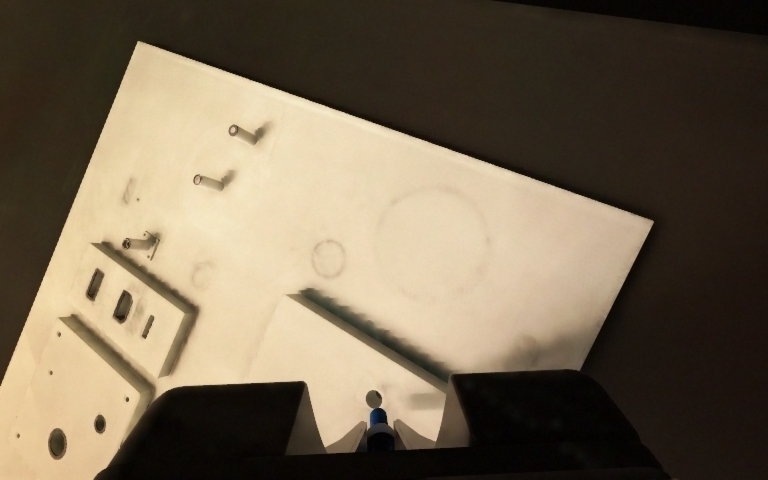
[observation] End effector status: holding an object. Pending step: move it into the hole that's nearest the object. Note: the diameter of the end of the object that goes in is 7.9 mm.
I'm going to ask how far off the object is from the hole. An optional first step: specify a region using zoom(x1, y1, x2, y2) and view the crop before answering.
zoom(340, 370, 450, 480)
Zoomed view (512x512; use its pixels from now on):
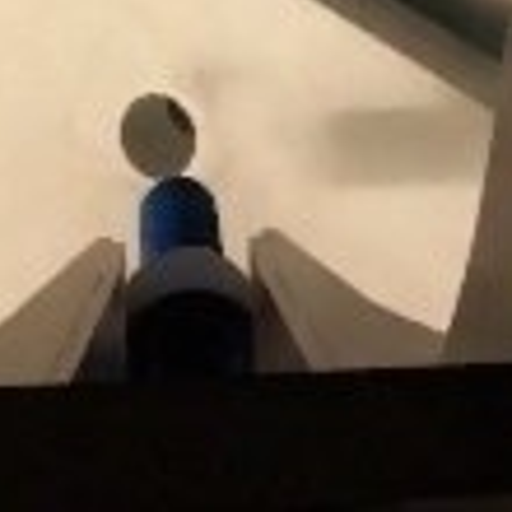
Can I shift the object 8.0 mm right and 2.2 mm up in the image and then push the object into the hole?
Not yet. That move goes the wrong way. Swing the object's rear end 23.9° left and 4.1° up in the image, pivoting on its leading end. Move the object 8.0 mm left and 2.2 mm up in the image. Then slide it straight in.
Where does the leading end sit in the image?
[177, 213]
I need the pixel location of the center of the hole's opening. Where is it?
[157, 137]
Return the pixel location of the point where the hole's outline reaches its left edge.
[120, 132]
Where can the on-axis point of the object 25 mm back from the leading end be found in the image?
[190, 346]
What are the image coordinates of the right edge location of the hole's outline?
[196, 142]
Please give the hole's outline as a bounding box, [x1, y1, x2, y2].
[120, 95, 195, 179]
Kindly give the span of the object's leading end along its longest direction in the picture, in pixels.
83 px
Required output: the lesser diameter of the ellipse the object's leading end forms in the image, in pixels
78 px
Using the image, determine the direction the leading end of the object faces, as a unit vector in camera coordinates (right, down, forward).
[-0.06, 0.03, 1.00]
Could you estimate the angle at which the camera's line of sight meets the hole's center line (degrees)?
27.8°
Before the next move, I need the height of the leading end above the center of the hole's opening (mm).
14.5 mm
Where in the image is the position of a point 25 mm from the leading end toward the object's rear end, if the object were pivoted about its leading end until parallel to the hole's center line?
[70, 316]
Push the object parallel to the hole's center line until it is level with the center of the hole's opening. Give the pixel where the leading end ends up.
[226, 166]
